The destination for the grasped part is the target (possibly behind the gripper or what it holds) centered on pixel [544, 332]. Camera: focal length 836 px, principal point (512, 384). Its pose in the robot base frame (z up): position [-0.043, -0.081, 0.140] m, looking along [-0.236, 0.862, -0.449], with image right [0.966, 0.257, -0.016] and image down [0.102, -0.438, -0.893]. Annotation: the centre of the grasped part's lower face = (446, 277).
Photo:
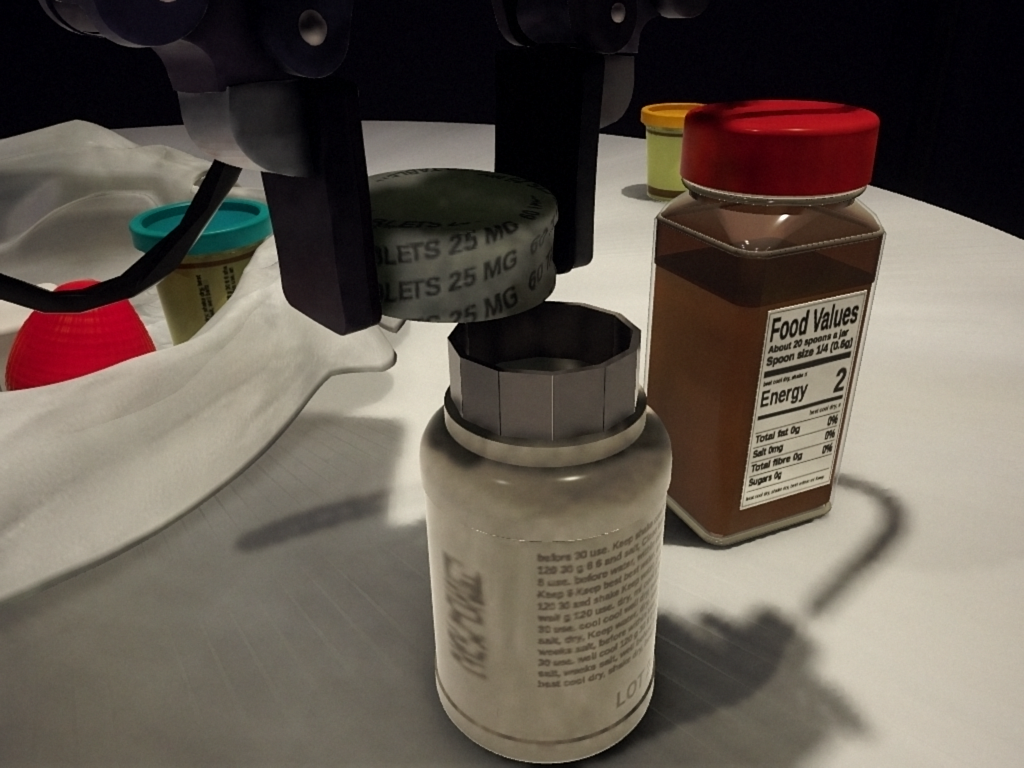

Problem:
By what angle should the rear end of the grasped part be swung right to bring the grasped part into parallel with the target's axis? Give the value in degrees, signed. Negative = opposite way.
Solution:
-3
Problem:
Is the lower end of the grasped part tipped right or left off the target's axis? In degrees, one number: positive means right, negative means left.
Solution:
-3
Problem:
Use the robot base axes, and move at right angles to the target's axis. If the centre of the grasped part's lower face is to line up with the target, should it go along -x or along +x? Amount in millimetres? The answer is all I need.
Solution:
19 mm +x
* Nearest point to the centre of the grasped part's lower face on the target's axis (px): (544, 294)
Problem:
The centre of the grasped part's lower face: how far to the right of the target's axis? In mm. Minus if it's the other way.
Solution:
-17
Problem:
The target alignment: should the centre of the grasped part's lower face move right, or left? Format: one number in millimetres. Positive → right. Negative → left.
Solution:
17
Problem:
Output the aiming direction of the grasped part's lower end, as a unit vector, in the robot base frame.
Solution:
[-0.06, 0.02, -1.00]
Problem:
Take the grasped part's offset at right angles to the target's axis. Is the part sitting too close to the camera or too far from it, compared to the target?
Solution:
Too far
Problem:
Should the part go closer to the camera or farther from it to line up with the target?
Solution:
Closer
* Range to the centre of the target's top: 14.6 cm
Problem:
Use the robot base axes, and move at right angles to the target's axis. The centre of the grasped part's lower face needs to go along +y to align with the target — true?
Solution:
No
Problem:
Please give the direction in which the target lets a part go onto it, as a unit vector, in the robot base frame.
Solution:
[0.00, 0.00, -1.00]
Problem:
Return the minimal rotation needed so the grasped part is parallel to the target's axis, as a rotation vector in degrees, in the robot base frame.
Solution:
[-1, -3, 0]
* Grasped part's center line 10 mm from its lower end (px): (446, 223)
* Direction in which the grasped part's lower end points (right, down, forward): [-0.03, 0.88, 0.48]
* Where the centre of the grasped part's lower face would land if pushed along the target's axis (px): (448, 313)
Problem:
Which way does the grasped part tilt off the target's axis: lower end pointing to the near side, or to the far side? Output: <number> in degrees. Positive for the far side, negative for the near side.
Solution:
2
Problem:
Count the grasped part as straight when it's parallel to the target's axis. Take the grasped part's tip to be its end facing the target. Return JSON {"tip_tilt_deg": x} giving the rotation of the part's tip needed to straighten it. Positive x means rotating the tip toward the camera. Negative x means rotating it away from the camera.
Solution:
{"tip_tilt_deg": 2}
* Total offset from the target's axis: 20 mm
